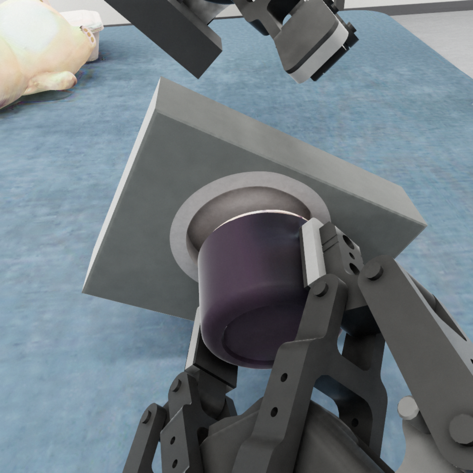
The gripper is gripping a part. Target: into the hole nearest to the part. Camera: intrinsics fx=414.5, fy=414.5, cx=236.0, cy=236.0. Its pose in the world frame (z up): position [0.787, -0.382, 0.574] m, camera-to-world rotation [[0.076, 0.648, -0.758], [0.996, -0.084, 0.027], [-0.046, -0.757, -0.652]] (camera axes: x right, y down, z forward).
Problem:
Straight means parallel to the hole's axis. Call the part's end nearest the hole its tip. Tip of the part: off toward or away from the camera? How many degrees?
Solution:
Toward, 3°
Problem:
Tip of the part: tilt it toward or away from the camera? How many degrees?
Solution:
Away, 3°
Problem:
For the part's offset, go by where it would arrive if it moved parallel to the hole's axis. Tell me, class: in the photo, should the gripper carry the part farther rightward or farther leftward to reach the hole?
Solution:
It should carry it farther leftward.
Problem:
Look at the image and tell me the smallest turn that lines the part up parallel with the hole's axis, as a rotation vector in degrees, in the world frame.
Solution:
[0, -3, 0]
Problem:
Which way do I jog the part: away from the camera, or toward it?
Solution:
toward
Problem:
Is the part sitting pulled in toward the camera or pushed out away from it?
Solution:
Pushed out away from the camera, 3.0 mm.
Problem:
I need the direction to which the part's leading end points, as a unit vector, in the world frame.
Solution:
[-1.00, 0.01, 0.05]
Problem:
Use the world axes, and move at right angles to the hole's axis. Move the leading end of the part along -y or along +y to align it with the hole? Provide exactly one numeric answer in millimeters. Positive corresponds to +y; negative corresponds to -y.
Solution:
-4.3
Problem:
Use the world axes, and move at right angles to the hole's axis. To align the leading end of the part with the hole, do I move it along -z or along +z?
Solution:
+z
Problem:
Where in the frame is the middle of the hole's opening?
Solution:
(251, 240)
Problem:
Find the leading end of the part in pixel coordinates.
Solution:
(262, 256)
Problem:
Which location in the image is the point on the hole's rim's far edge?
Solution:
(258, 283)
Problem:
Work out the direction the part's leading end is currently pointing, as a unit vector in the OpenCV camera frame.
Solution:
[-0.07, -0.69, 0.72]
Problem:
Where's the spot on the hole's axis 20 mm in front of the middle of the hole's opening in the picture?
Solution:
(255, 270)
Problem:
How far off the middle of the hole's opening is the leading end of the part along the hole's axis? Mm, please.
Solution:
9.0 mm
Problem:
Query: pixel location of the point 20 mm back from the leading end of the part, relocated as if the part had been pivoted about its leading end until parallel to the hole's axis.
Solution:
(268, 288)
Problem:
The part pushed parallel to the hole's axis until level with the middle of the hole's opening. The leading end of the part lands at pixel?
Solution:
(260, 243)
